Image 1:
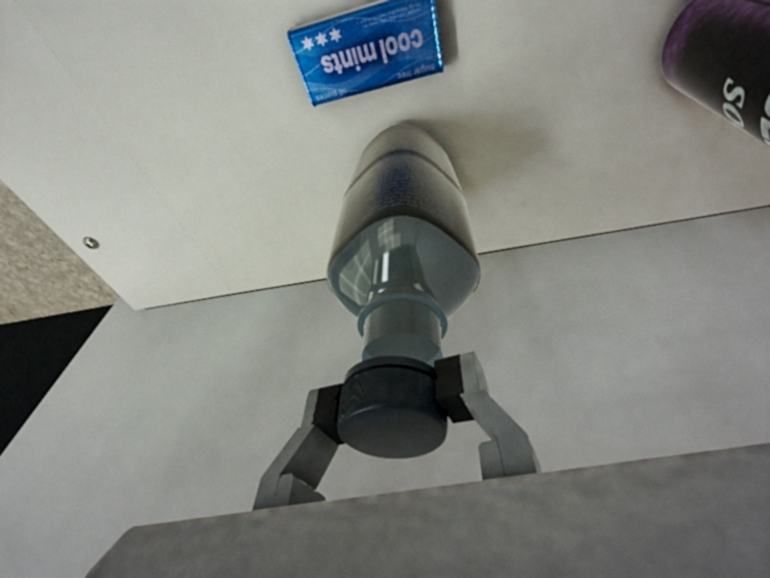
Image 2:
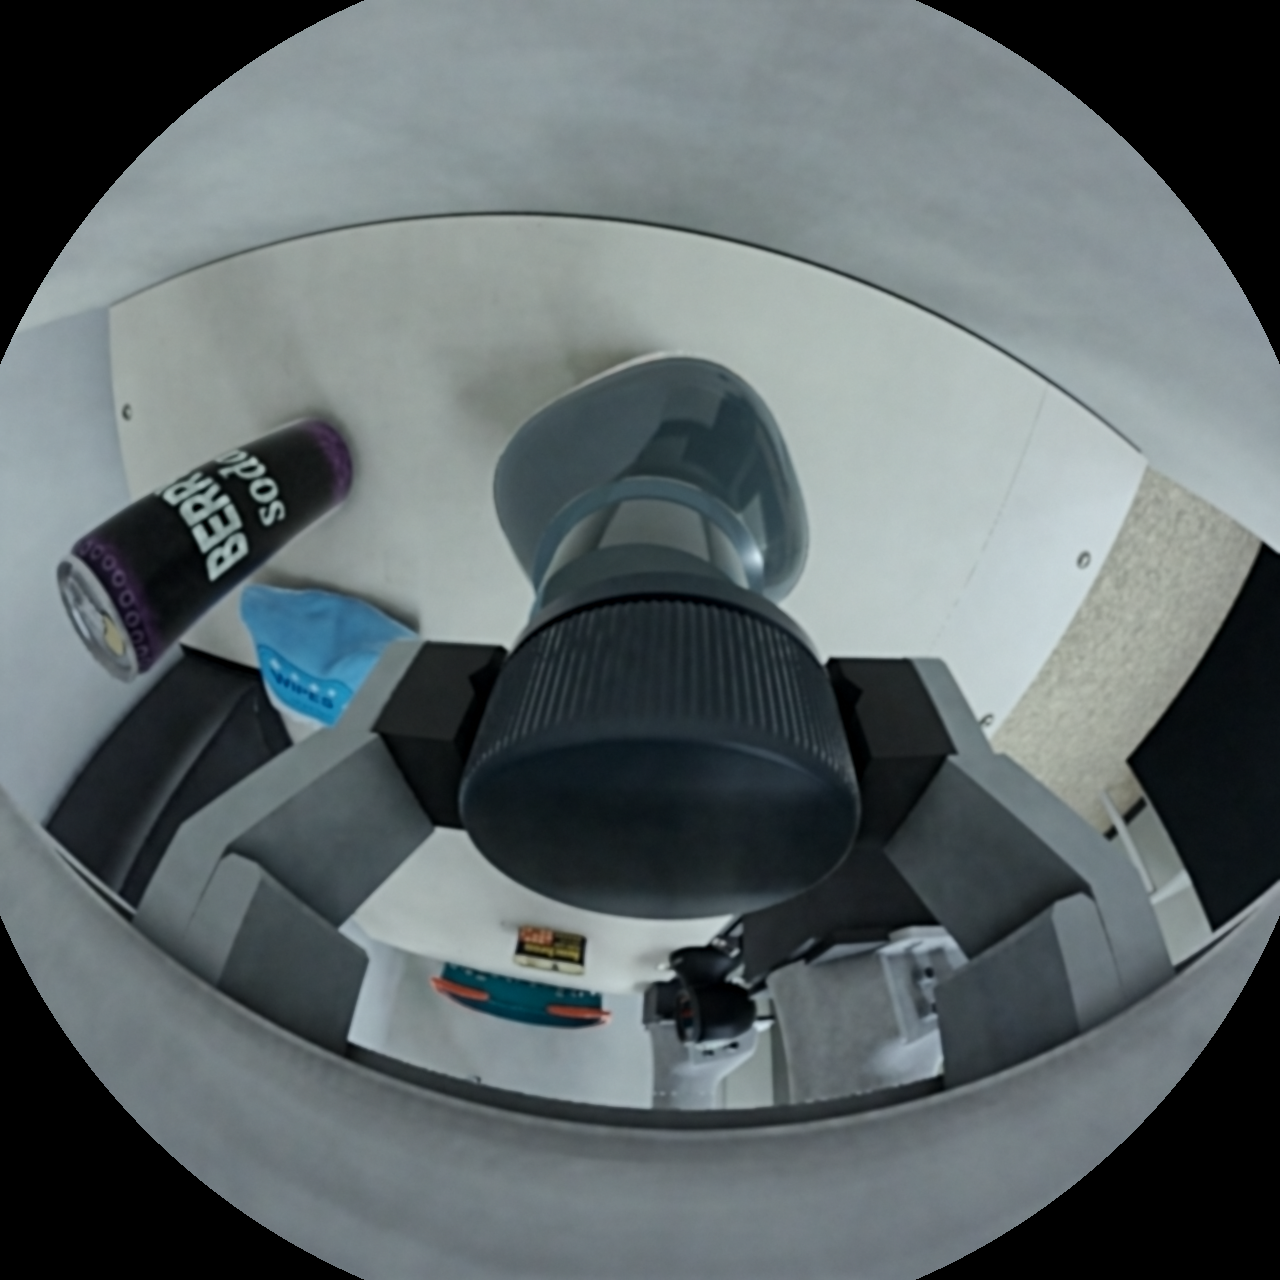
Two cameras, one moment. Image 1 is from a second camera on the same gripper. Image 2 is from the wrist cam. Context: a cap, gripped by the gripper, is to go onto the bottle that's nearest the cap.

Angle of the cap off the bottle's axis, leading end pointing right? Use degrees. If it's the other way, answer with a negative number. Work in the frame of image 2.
0.1
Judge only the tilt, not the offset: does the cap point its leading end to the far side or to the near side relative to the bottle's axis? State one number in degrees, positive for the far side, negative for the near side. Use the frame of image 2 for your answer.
-2.2
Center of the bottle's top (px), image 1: (402, 359)
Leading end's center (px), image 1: (393, 387)
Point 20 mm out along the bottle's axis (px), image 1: (402, 404)
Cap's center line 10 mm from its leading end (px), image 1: (393, 411)
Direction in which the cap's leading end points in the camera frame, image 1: [0.05, -0.67, 0.74]
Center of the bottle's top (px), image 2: (641, 651)
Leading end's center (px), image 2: (663, 716)
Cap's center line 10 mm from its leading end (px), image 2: (660, 785)
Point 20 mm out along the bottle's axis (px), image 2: (630, 764)
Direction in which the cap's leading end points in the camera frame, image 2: [0.06, -0.62, 0.78]
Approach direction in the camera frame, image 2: [0.06, -0.59, 0.81]
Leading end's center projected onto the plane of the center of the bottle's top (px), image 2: (665, 652)
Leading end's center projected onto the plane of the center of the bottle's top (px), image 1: (394, 360)
